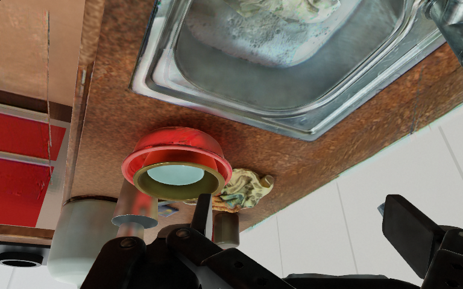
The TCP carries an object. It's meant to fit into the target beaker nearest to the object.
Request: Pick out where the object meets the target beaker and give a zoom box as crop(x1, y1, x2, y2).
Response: crop(80, 170, 190, 280)
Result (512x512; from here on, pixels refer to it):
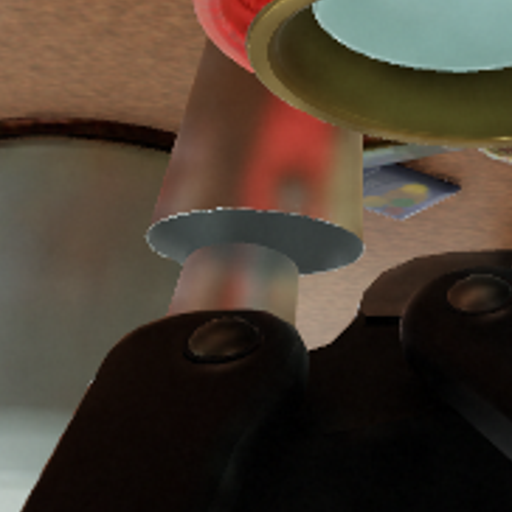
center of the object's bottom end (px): [243, 263]
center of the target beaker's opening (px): [256, 244]
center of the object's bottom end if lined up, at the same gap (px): [254, 263]
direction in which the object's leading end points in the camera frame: [-0.01, -0.77, 0.64]
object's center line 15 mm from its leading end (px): [238, 290]
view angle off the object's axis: 65.7 deg
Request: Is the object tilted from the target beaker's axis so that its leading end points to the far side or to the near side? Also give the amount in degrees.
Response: 7.2 deg to the far side
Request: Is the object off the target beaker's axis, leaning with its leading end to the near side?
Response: no
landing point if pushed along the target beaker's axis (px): [246, 244]
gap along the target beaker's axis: 10.3 mm
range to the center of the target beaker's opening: 82.9 cm
